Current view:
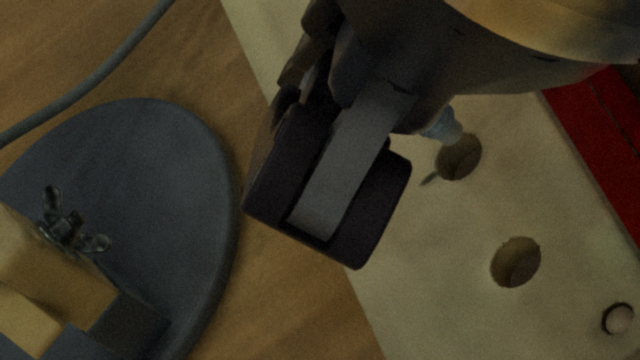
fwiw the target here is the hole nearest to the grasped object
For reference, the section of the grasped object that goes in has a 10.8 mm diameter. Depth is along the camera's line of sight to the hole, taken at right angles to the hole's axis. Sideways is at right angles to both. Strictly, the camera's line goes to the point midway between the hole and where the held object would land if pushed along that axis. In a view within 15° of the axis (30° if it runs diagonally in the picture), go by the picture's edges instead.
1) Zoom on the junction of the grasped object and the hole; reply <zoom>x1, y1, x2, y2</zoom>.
<zoom>420, 70, 580, 230</zoom>
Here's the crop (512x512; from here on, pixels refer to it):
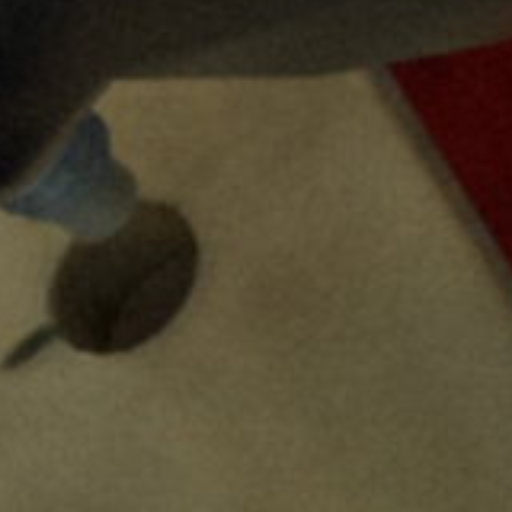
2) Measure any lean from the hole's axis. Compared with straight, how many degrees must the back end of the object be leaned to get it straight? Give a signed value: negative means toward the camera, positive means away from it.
-3°
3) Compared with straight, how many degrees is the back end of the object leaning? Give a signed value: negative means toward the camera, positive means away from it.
+3°
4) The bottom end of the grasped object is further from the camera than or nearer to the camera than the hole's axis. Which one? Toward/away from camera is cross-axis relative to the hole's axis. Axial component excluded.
nearer
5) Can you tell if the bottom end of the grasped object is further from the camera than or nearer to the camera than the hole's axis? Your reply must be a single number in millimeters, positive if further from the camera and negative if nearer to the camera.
-4.9
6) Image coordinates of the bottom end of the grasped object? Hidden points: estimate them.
(104, 206)
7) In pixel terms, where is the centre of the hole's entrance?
(122, 276)
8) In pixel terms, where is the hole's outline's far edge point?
(76, 234)
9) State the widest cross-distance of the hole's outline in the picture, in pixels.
171 px
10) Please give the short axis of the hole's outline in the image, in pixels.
125 px
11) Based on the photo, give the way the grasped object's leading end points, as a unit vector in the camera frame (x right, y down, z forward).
[0.61, 0.44, 0.66]
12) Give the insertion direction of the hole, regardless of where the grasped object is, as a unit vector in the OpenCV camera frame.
[0.55, 0.45, 0.70]
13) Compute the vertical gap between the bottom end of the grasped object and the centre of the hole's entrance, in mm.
12.8 mm
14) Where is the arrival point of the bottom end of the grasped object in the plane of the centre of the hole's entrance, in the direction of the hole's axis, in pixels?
(181, 277)
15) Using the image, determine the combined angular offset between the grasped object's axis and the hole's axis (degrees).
4°
